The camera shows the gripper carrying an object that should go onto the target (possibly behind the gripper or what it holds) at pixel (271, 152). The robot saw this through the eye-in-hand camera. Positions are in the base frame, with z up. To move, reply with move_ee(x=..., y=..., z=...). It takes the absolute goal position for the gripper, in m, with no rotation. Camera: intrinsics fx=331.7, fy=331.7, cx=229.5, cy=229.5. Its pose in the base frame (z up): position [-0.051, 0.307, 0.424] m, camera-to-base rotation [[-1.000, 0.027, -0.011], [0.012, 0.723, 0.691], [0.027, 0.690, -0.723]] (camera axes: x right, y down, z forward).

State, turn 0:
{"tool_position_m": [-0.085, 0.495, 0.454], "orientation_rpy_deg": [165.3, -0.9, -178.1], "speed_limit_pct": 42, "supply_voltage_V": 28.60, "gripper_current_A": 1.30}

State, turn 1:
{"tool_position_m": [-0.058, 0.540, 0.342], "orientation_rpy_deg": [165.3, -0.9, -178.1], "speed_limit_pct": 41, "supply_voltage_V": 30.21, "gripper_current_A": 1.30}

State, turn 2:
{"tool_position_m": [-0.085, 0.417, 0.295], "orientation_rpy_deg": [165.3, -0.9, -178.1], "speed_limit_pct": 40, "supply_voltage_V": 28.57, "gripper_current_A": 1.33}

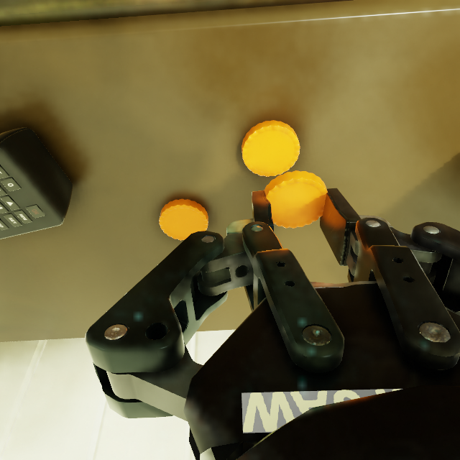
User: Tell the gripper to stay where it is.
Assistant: move_ee(x=-0.085, y=0.417, z=0.295)
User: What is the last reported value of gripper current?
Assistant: 1.33 A
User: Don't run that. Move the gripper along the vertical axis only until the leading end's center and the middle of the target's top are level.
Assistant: move_ee(x=-0.085, y=0.417, z=0.264)
